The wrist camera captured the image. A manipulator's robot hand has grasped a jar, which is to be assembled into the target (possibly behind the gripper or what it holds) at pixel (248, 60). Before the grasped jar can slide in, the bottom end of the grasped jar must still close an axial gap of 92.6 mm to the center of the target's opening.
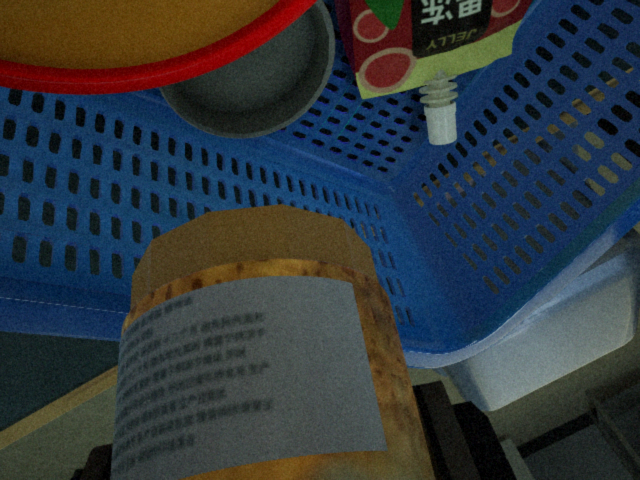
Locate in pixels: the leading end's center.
(256, 277)

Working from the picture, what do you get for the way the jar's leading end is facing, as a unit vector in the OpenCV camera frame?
[-0.15, -0.82, 0.55]

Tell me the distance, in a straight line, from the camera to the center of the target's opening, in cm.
20.8 cm

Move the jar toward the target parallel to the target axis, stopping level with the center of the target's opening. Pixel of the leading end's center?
(203, 102)

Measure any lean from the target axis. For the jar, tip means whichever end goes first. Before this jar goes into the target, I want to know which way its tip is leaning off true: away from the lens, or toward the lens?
Toward the lens

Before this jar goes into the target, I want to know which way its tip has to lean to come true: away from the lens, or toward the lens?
Away from the lens

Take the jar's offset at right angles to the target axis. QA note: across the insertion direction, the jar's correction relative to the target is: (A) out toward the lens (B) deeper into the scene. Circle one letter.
A

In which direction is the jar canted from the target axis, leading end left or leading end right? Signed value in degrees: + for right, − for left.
+11

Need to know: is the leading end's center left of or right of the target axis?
left

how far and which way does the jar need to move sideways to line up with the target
21.8 mm right

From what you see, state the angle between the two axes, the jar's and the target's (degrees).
13
